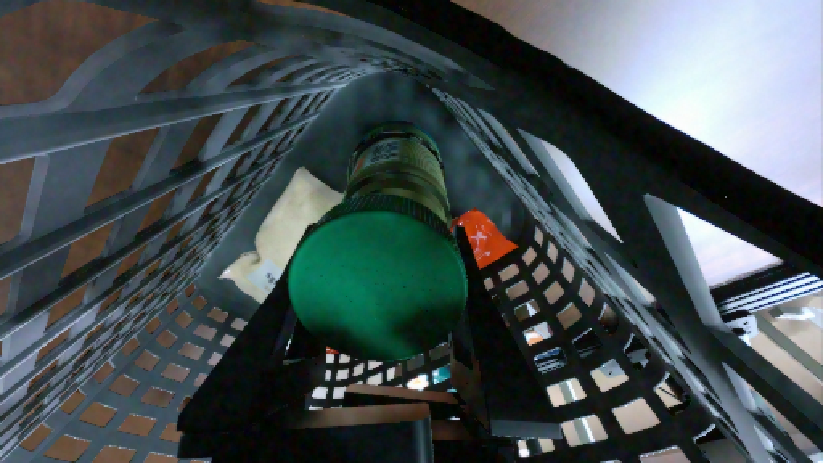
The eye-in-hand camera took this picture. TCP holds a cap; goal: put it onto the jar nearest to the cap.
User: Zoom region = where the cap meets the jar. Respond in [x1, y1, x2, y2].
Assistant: [230, 120, 540, 430]
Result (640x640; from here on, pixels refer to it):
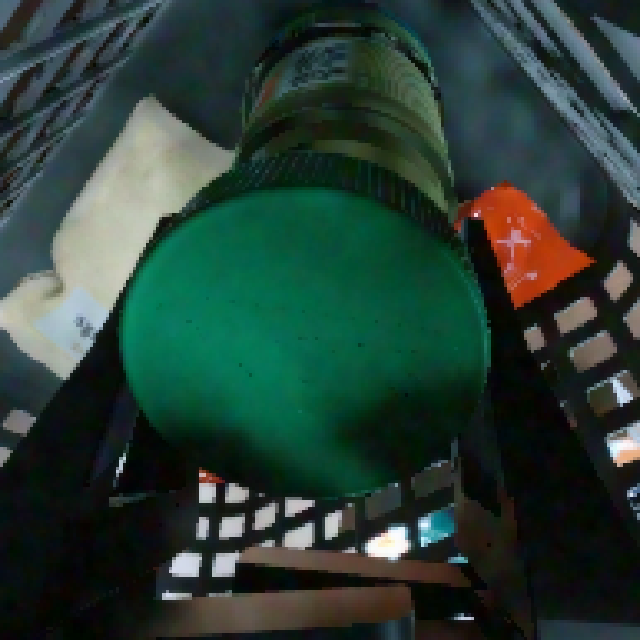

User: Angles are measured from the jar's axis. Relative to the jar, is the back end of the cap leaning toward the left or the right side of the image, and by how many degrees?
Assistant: Toward the left side, 2 degrees

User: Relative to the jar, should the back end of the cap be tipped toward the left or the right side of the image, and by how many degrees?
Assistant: Toward the right side, 2 degrees

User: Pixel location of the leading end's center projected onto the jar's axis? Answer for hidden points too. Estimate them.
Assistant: (330, 332)

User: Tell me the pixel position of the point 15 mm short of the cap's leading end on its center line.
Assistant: (308, 348)

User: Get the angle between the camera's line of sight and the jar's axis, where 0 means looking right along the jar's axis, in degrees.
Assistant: 39

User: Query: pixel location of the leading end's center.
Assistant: (316, 307)

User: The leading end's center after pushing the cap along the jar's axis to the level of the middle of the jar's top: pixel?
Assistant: (327, 217)

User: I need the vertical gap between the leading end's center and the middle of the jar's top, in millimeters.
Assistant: 32.1

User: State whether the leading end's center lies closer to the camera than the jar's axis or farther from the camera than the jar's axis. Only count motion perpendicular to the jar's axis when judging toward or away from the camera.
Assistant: Closer

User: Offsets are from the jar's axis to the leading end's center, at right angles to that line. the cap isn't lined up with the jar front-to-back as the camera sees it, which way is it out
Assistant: forward, toward the camera

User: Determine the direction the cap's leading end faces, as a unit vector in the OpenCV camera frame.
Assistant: [0.00, -0.37, 0.93]

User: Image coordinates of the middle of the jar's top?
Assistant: (338, 240)

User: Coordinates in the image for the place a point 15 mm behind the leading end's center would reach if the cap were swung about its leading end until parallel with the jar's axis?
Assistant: (309, 365)

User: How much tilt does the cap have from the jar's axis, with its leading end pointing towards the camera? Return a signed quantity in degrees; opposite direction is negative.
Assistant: -16
